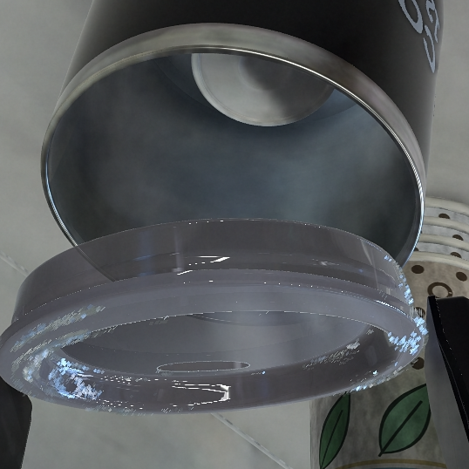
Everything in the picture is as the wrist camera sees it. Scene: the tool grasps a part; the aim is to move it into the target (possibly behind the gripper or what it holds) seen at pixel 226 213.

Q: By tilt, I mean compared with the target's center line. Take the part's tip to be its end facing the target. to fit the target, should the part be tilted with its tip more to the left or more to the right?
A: right

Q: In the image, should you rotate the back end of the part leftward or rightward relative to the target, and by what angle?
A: Leftward, 15°

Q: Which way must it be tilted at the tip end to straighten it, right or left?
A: right

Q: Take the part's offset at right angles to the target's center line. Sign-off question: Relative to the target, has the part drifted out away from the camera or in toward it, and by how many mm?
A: Out away from the camera, 4.0 mm

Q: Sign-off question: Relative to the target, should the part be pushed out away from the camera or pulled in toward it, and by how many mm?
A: In toward the camera, 4.0 mm

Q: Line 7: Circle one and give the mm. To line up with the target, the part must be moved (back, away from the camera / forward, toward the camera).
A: Forward, toward the camera, 4.0 mm

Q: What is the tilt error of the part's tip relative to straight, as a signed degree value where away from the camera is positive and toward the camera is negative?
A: -16°

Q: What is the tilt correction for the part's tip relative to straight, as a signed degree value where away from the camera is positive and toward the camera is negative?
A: +16°
